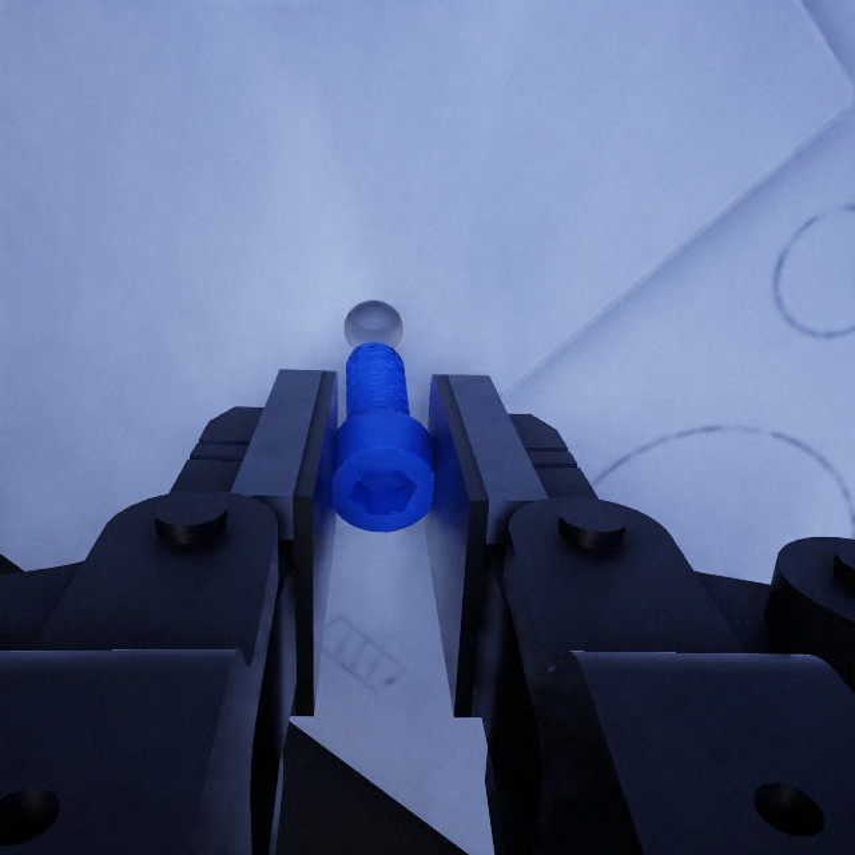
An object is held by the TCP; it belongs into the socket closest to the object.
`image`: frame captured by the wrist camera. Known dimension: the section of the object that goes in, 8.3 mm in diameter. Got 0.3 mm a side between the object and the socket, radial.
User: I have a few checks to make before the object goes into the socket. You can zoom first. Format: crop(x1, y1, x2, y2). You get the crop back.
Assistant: crop(240, 260, 480, 500)
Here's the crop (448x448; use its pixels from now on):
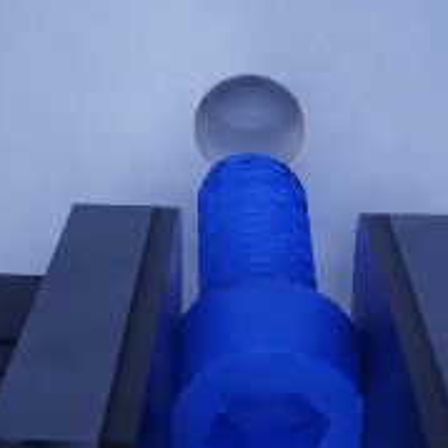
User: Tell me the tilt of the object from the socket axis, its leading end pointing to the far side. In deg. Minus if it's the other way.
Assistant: -10.6
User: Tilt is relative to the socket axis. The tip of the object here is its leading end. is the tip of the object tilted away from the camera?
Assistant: no
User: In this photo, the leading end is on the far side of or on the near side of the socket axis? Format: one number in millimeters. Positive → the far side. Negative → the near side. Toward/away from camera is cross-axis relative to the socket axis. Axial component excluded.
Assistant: +2.1
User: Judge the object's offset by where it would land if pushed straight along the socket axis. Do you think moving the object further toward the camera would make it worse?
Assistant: No
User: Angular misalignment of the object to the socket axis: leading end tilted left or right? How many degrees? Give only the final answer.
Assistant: 2.9° left
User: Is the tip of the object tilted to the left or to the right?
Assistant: The tip is tilted to the left.
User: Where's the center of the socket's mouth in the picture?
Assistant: (249, 129)
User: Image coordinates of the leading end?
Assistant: (252, 198)
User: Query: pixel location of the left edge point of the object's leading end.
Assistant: (197, 198)
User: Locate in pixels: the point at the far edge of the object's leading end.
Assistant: (250, 244)
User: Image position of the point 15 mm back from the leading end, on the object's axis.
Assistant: (261, 310)
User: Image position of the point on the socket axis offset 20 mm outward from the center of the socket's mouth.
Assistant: (247, 214)
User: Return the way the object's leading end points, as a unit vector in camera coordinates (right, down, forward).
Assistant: [-0.09, -0.58, 0.81]
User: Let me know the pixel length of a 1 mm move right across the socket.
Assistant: 12.1
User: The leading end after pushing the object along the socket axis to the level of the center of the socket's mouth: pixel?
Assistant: (253, 152)
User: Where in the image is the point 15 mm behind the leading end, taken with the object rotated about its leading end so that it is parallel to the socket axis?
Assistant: (250, 275)
